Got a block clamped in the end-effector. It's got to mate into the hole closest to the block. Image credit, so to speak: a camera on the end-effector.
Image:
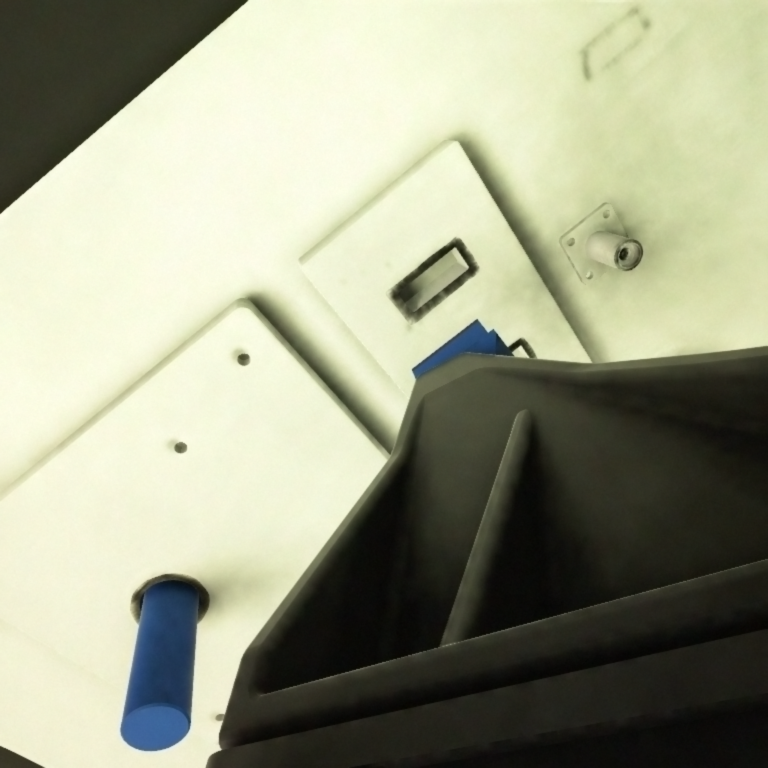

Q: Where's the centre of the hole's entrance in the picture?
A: (434, 280)

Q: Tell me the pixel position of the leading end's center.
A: (452, 354)

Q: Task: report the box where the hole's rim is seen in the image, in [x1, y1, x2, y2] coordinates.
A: [397, 246, 470, 314]

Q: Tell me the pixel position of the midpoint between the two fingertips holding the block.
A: (458, 383)

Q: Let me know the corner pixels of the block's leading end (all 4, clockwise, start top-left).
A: (411, 369), (477, 318), (492, 338), (427, 388)

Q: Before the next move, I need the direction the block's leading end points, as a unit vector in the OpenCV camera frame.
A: [-0.14, -0.46, 0.88]

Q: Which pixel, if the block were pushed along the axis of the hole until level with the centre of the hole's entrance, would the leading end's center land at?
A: (415, 316)

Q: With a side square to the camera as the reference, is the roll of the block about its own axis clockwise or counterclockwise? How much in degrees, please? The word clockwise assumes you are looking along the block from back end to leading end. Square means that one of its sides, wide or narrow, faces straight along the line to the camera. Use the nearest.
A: Counterclockwise, 9 degrees

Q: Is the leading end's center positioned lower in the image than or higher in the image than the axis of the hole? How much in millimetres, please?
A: Lower, 9.3 mm

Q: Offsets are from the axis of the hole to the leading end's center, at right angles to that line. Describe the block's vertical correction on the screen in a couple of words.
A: Move it up

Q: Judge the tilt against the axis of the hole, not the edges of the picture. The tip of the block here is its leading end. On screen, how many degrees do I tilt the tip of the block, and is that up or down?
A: 4°, down

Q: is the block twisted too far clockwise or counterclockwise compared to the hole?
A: counterclockwise

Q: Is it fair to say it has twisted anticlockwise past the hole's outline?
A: Yes

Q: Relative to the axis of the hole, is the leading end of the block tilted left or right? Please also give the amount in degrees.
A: Right, 5 degrees

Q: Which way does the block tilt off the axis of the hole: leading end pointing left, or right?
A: Right
